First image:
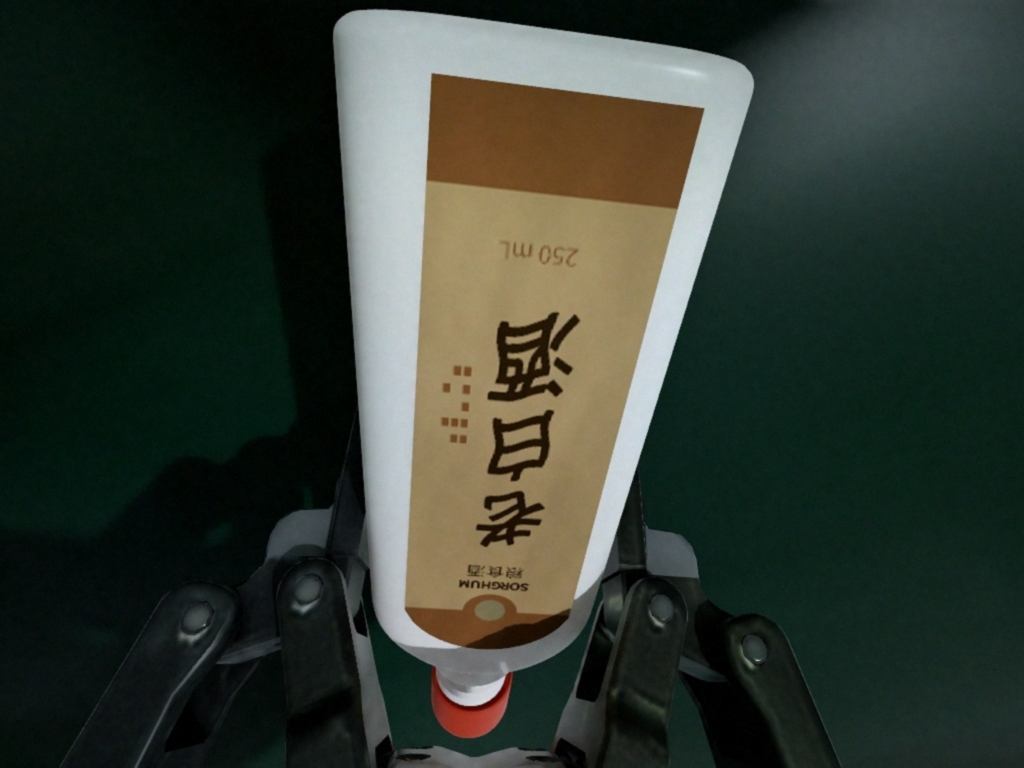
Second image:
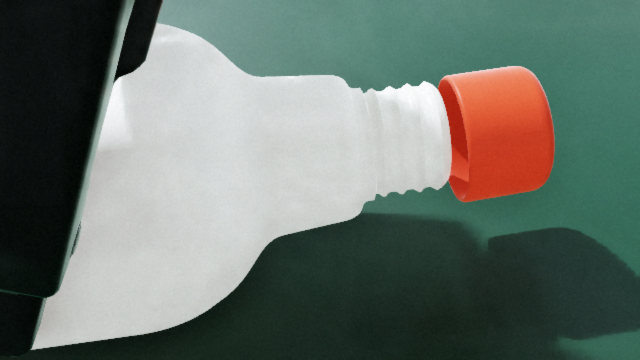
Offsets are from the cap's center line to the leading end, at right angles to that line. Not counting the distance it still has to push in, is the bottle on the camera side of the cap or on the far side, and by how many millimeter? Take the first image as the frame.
On the camera side, 2.4 mm.
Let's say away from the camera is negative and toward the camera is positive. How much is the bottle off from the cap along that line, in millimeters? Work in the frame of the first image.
+2.4 mm
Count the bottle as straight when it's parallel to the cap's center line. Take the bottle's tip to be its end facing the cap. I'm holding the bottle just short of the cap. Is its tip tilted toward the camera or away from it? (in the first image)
Away from the camera.
